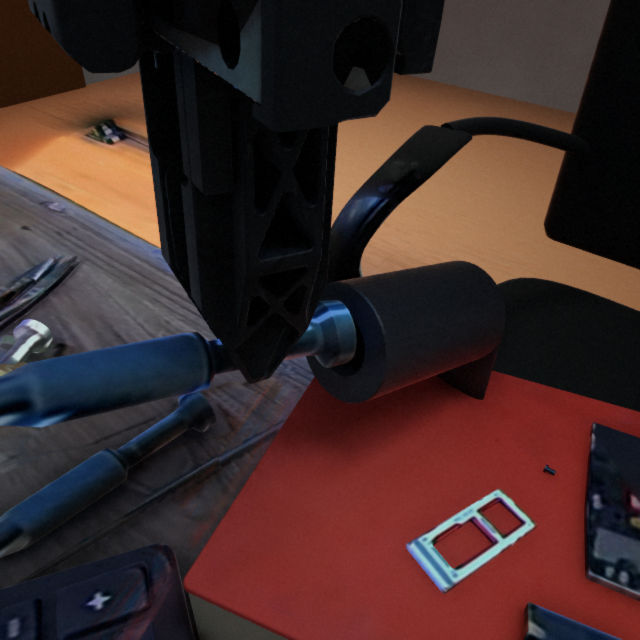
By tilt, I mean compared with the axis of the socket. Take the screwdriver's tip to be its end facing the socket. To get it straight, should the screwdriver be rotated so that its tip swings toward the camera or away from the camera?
Away from the camera

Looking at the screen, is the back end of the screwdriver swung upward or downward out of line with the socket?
upward

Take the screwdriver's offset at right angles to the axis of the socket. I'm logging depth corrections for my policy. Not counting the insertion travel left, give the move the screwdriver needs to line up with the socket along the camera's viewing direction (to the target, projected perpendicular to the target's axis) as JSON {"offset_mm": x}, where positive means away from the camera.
{"offset_mm": 4.0}

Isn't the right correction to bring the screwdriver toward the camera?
No

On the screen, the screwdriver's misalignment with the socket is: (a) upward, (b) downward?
(a) upward

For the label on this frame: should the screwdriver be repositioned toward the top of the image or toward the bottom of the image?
Bottom

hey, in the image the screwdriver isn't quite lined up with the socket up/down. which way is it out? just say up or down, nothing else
up
